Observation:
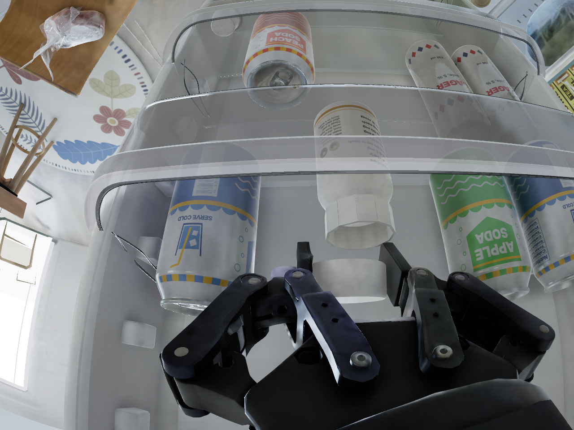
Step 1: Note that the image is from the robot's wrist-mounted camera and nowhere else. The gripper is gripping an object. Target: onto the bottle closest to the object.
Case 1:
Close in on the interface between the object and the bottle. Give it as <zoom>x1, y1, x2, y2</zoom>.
<zoom>240, 200, 390, 350</zoom>
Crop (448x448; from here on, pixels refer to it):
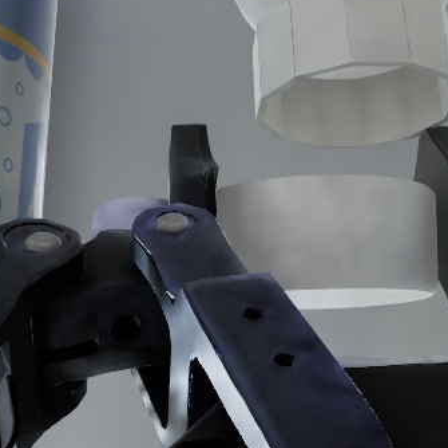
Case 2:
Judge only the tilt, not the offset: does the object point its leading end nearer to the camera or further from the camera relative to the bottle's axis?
Nearer
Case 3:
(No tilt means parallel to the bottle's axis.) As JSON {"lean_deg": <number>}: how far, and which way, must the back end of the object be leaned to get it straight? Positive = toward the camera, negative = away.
{"lean_deg": 6}
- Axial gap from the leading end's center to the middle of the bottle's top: 12.6 mm
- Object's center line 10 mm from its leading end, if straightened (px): (319,252)
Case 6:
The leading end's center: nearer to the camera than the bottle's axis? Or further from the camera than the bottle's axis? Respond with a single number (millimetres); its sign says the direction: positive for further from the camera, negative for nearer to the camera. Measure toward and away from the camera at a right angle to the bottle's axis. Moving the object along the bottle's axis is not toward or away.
11.4
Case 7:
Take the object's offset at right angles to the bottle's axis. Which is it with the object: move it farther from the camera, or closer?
Move it closer to the camera, 11.4 mm.
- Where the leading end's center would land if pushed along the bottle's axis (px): (313,138)
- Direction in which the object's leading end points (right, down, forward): [0.03, -0.93, 0.37]
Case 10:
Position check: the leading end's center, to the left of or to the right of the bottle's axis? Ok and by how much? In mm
9.0 mm left
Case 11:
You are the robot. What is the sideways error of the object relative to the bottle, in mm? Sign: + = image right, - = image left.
-9.0 mm
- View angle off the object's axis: 79°
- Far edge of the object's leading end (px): (321,221)
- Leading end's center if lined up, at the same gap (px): (365,177)
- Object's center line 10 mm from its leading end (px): (318,254)
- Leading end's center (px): (317,201)
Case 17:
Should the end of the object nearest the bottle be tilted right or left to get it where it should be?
left
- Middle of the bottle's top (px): (360,110)
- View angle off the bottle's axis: 67°
